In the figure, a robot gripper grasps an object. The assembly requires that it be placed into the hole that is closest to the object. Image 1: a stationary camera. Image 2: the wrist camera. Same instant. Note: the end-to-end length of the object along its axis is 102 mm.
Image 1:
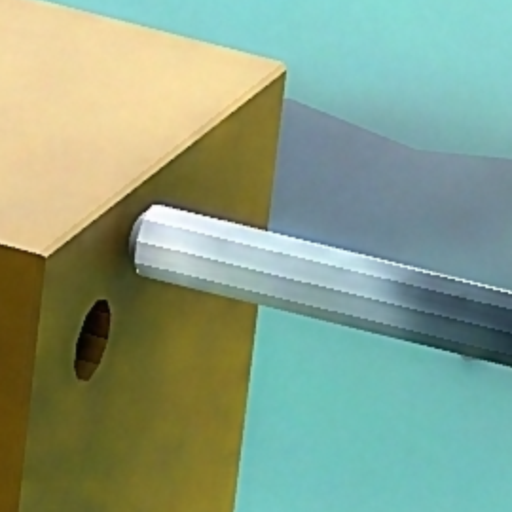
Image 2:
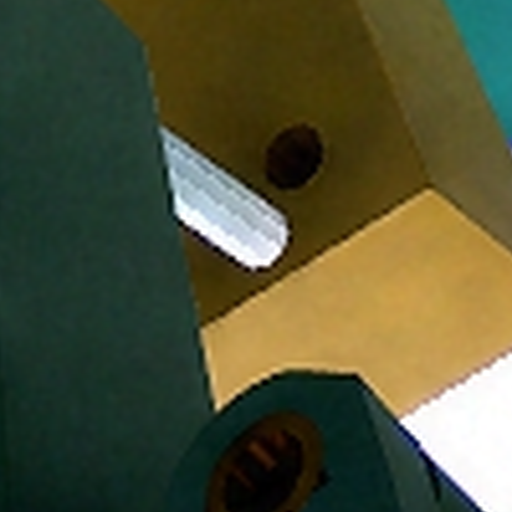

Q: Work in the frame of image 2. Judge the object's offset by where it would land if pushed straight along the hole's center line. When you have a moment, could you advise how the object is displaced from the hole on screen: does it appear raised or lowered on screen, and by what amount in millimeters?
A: Lowered, 7.4 mm

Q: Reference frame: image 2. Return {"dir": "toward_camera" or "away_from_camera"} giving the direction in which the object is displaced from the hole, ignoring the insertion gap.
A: {"dir": "toward_camera"}

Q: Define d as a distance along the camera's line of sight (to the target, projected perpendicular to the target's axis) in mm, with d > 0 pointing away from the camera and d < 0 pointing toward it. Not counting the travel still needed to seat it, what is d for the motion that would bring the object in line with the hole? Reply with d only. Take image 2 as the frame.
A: 3.9

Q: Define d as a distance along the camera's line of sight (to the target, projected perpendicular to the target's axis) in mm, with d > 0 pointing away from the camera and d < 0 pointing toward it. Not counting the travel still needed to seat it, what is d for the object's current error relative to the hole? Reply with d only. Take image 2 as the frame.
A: -3.9
